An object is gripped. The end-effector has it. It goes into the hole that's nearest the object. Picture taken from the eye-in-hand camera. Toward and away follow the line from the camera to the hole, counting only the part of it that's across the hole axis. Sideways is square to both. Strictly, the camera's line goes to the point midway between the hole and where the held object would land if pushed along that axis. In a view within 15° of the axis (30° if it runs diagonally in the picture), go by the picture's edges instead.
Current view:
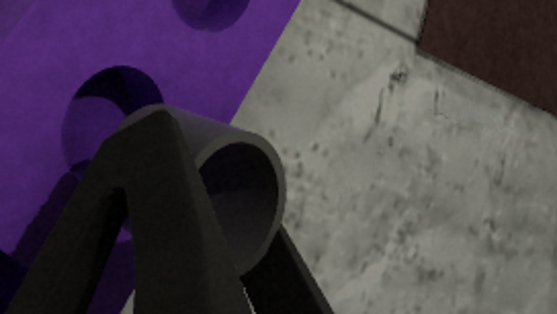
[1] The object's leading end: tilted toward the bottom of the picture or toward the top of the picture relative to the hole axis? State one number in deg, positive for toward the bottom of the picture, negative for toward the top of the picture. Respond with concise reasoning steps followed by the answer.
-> Leading end at (153, 167)
20 mm back along its center line: (218, 197)
If it were straight, that would be at (217, 196)
The difference has a component of 0.8 px toward the bottom of the picture
At about 6.53 px/mm, that's 0.8 / 6.53 = 0.1 mm
Its tail end leans asin(0.1 / 20) = 0° that way
=> 0
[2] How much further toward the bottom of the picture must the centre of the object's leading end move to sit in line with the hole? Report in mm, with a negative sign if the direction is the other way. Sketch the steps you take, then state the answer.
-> Leading end at (153, 167), hole at (115, 127)
Gap along the axis ≈ 13.1 mm
Pushed straight in, it lands at (117, 151)
Its miss has a component of 22.1 px toward the bottom of the picture
Scale that way ≈ 5.4 px/mm
Offset = 22.1 / 5.4 = 4.1 mm
=> -4.1
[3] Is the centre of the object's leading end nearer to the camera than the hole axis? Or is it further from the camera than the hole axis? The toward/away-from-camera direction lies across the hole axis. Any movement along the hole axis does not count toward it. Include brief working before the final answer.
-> Leading end at (153, 167), hole at (115, 127)
Gap along the axis ≈ 13.1 mm
Pushed straight in, it lands at (117, 151)
Its miss has a component of 11.0 px further from the camera
Scale that way ≈ 4.23 px/mm
Offset = 11.0 / 4.23 = 2.6 mm
=> Further
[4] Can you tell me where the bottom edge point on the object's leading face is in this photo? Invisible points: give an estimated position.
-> (127, 231)
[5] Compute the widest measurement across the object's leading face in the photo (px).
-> 134
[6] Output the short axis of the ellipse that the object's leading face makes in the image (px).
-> 100
